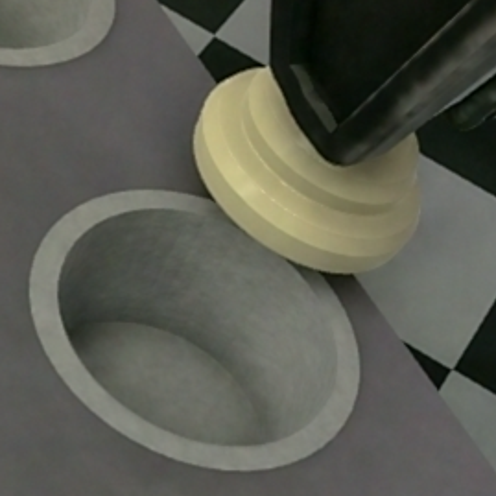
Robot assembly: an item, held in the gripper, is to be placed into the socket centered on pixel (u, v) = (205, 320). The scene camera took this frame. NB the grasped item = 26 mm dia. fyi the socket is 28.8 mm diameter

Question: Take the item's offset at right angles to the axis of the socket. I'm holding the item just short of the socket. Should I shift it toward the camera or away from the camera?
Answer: I should shift it toward the camera.

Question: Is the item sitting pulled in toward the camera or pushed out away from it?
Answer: Pushed out away from the camera, 21.8 mm.

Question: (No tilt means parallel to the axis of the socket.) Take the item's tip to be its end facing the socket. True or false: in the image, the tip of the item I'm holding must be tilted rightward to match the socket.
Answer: True

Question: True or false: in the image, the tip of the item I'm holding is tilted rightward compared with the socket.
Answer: False

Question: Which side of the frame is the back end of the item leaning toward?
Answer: Right

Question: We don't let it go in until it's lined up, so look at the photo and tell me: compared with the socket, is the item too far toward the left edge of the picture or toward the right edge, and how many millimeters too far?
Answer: Toward the right edge, 1.4 mm
